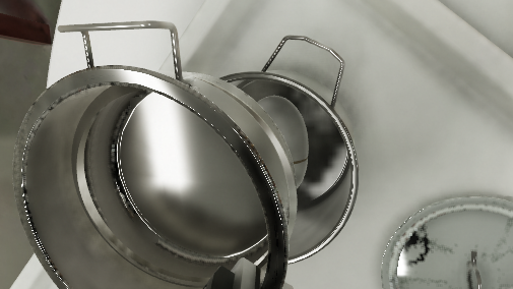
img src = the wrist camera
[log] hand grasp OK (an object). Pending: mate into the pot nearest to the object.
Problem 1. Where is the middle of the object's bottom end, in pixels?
[197, 172]
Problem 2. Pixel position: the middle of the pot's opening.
[253, 173]
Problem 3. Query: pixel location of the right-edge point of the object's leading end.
[295, 186]
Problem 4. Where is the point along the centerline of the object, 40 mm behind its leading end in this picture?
[145, 218]
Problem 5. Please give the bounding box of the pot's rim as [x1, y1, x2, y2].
[168, 80, 350, 260]
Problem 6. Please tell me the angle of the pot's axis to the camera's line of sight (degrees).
21°
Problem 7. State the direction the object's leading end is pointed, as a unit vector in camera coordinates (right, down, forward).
[0.38, -0.30, 0.87]
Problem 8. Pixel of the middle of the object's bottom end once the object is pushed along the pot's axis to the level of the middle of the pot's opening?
[224, 150]
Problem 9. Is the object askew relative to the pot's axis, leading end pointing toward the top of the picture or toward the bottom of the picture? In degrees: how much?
Up, 6°
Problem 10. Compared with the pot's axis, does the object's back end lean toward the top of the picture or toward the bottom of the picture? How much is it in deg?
Down, 6°
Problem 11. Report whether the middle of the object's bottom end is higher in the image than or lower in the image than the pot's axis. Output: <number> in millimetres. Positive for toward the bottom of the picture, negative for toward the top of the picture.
-10
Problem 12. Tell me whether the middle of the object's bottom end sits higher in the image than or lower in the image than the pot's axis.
Higher
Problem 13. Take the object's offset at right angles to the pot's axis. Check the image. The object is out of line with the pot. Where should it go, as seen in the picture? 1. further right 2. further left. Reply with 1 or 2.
1
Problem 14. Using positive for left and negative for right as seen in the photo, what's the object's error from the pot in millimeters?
+15 mm
